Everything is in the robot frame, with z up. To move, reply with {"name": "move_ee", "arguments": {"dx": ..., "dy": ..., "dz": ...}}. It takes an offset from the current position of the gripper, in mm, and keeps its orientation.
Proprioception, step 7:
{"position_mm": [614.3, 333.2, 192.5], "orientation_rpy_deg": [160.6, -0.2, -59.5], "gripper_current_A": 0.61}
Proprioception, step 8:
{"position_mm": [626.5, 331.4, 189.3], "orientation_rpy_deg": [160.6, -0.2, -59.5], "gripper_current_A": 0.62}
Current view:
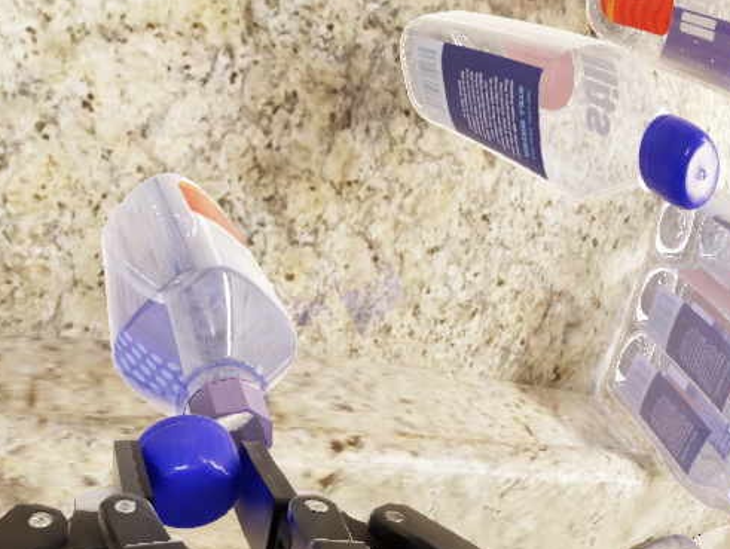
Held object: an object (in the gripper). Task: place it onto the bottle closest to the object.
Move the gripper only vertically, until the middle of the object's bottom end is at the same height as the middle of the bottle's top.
{"name": "move_ee", "arguments": {"dx": 0.0, "dy": 0.0, "dz": -4.9}}

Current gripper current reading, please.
0.62 A

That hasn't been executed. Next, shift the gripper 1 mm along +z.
{"name": "move_ee", "arguments": {"dx": 0.0, "dy": 0.0, "dz": 1.0}}
